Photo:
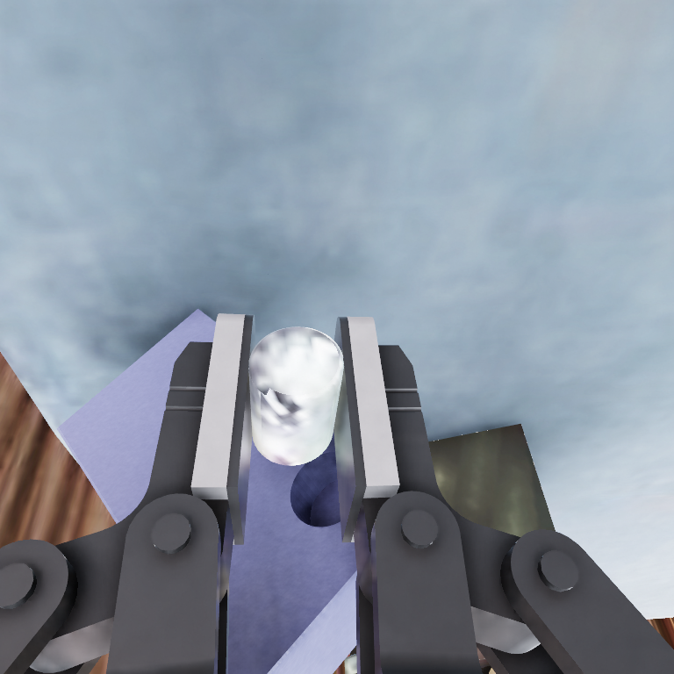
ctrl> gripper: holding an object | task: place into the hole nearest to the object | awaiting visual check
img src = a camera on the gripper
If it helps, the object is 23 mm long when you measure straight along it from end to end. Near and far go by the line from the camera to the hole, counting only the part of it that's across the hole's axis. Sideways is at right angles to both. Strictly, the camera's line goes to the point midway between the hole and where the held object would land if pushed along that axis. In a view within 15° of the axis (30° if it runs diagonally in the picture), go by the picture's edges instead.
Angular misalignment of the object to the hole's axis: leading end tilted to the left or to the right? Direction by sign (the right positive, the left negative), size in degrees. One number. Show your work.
Leading end at (293, 429)
20 mm back along its center line: (296, 371)
If it were straight, that would be at (253, 373)
The difference has a component of 36.7 px to the right
At about 5.63 px/mm, that's 36.7 / 5.63 = 6.5 mm
Its back end leans asin(6.5 / 20) = 19° that way, so its leading end points to the left
Answer: -19
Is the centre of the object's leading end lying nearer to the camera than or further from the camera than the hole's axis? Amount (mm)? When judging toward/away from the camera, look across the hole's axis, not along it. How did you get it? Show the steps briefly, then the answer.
Leading end at (293, 429), hole at (327, 487)
Gap along the axis ≈ 22.1 mm
Pushed straight in, it lands at (326, 476)
Its miss has a component of 9.3 px further from the camera
Scale that way ≈ 3.72 px/mm
Offset = 9.3 / 3.72 = 2.5 mm
Answer: 2.5 mm further
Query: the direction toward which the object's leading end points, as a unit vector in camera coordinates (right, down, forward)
[-0.10, 0.65, 0.75]
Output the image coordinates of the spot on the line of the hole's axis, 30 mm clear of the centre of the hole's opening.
(278, 422)
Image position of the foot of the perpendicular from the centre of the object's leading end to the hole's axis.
(293, 441)
